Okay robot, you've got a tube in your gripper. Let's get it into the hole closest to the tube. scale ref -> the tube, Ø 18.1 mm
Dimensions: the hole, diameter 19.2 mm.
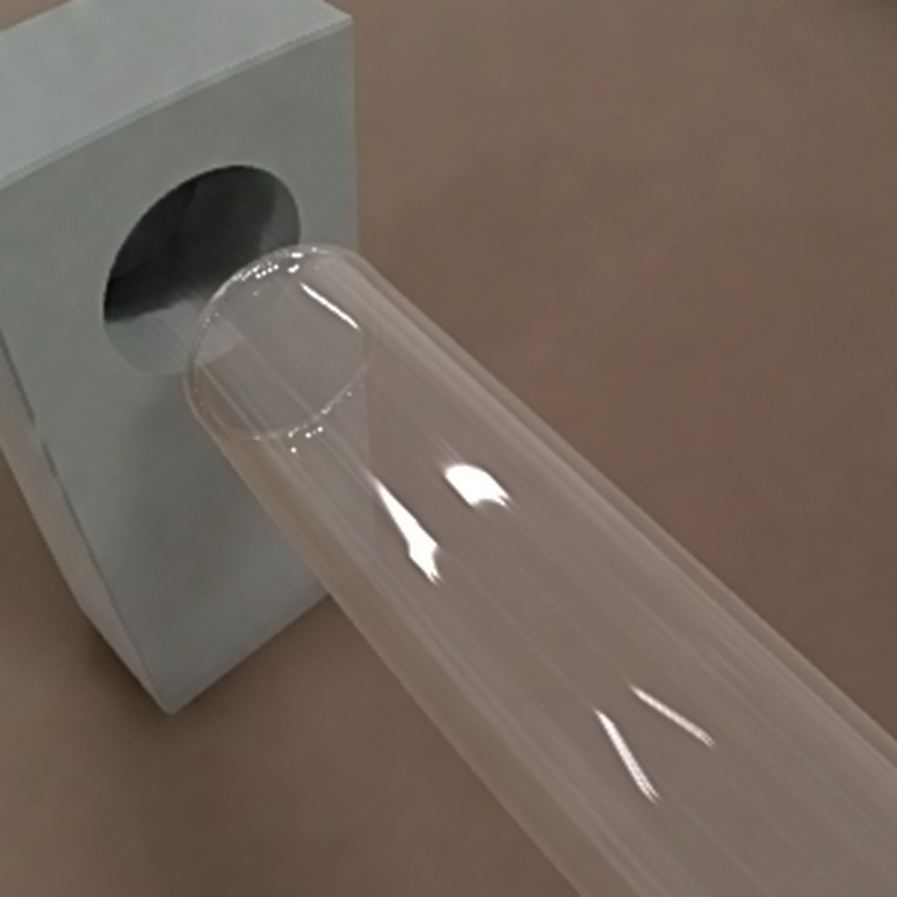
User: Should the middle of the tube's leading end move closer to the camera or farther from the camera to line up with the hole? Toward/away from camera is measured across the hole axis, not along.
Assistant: closer
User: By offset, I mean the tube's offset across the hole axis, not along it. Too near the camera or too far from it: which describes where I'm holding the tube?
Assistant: Too far from it.
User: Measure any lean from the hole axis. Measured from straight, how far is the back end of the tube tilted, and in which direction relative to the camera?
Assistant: 11°, toward the camera
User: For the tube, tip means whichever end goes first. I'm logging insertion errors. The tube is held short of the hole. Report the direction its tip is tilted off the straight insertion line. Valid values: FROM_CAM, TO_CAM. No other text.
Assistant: FROM_CAM
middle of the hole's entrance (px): x=205, y=273
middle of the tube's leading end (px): x=286, y=345
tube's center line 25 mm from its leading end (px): x=467, y=541
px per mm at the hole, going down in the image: 12.5
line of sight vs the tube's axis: 43 degrees
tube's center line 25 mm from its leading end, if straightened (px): x=511, y=540
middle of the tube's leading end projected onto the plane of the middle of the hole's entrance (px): x=224, y=290
